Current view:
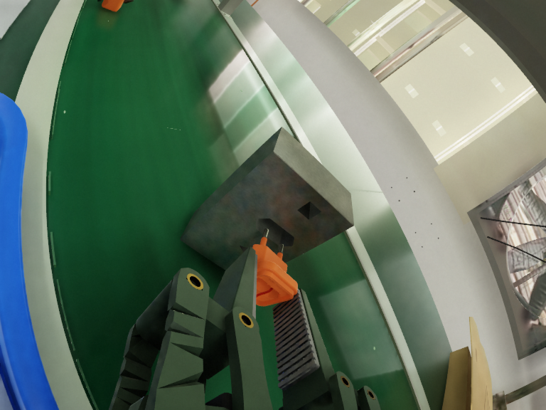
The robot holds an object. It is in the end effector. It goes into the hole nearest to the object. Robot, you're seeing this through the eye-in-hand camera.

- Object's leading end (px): (274, 237)
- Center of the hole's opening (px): (275, 233)
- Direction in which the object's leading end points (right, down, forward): [0.15, -0.62, 0.77]
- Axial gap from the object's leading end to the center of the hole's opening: 2.1 mm
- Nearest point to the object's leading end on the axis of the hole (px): (274, 235)
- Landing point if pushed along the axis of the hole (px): (274, 235)
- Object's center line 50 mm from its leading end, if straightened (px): (260, 298)
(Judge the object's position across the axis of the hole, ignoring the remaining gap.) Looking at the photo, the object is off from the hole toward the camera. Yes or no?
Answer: No
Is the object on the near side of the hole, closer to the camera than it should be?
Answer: No
